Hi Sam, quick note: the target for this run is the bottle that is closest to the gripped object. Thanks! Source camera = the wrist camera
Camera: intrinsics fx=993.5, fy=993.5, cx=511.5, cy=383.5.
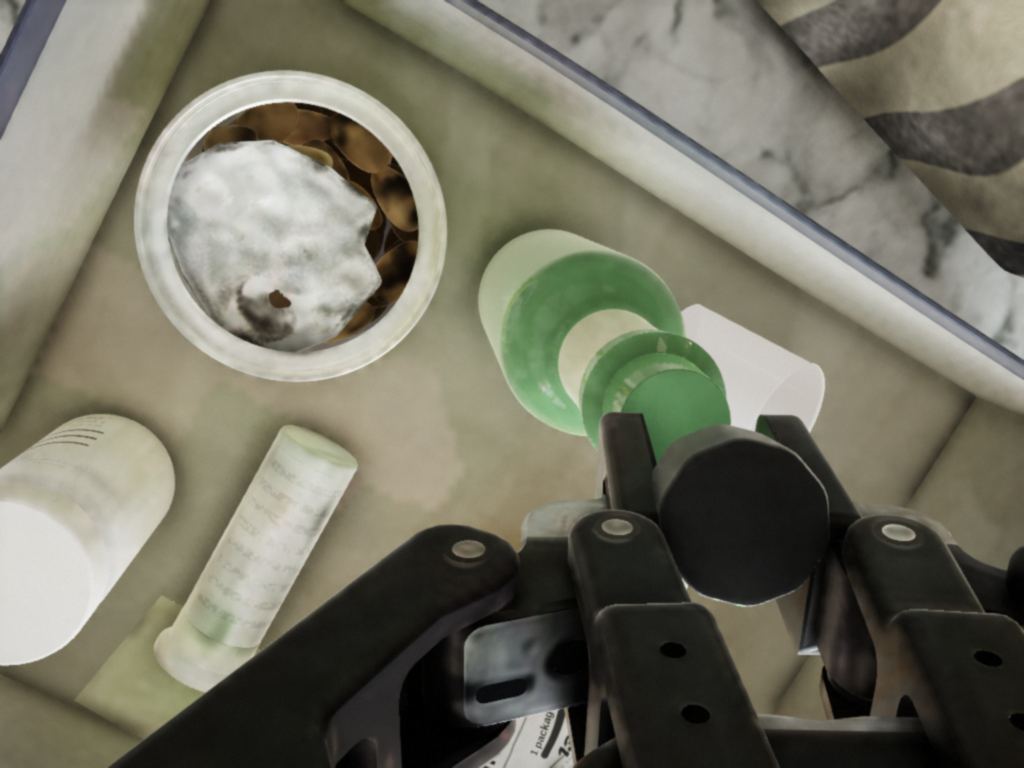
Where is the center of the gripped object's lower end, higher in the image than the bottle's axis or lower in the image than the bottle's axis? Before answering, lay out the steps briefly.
Leading end at (722, 501), bottle at (675, 425)
Gap along the axis ≈ 30.7 mm
Pushed straight on, it lands at (670, 444)
Its miss has a component of 19.0 px down in the image
Scale that way ≈ 5.54 px/mm
Offset = 19.0 / 5.54 = 3.4 mm
Answer: Lower
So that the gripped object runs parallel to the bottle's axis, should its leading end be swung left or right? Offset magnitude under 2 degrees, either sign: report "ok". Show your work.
Leading end at (722, 501)
10 mm back along its center line: (736, 517)
If it were straight, that would be at (745, 525)
The difference has a component of 8.3 px left
At about 7.22 px/mm, that's 8.3 / 7.22 = 1.1 mm
Its back end leans asin(1.1 / 10) = 6° that way, so its leading end points right
Answer: Left
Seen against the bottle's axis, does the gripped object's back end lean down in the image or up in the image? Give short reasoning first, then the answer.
Leading end at (722, 501)
10 mm back along its center line: (736, 517)
If it were straight, that would be at (745, 525)
The difference has a component of 7.8 px up in the image
At about 7.03 px/mm, that's 7.8 / 7.03 = 1.1 mm
Its back end leans asin(1.1 / 10) = 6° that way, so its leading end points down in the image
Answer: Up
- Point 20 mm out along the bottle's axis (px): (707, 457)
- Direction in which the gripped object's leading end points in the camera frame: [0.02, -0.10, 0.99]
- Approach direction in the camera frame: [-0.09, -0.21, 0.97]
